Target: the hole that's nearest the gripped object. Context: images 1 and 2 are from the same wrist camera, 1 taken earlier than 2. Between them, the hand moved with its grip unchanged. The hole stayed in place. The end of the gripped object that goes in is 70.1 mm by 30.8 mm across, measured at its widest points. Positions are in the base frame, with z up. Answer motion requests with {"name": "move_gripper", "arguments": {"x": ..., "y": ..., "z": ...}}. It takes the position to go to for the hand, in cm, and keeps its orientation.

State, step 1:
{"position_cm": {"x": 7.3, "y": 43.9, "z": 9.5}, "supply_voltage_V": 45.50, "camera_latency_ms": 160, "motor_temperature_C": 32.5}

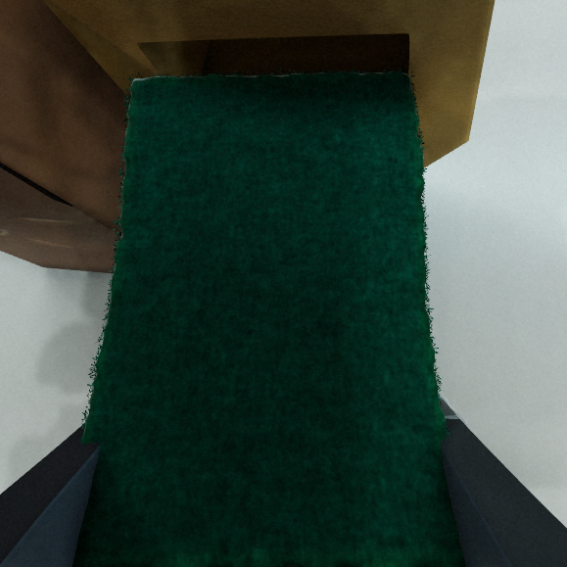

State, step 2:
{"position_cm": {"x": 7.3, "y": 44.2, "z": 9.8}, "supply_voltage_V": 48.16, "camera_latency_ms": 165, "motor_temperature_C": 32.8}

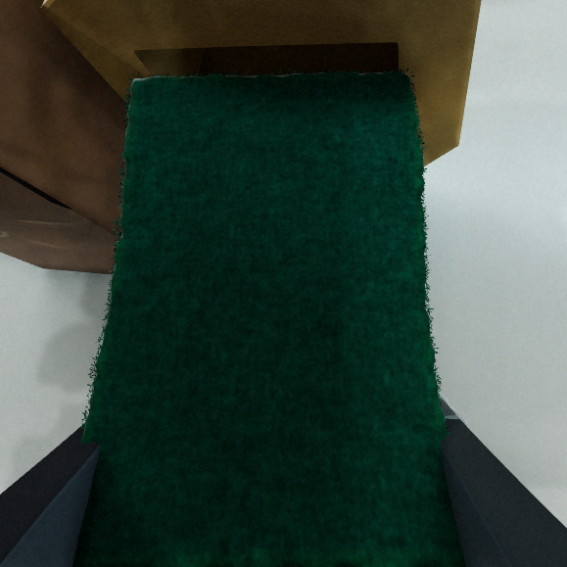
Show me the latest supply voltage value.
48.16 V

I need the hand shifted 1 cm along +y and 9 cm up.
{"name": "move_gripper", "arguments": {"x": 7.3, "y": 45.2, "z": 18.8}}

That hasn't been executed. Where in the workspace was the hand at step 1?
{"x": 7.3, "y": 43.9, "z": 9.5}

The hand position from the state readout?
{"x": 7.3, "y": 44.2, "z": 9.8}
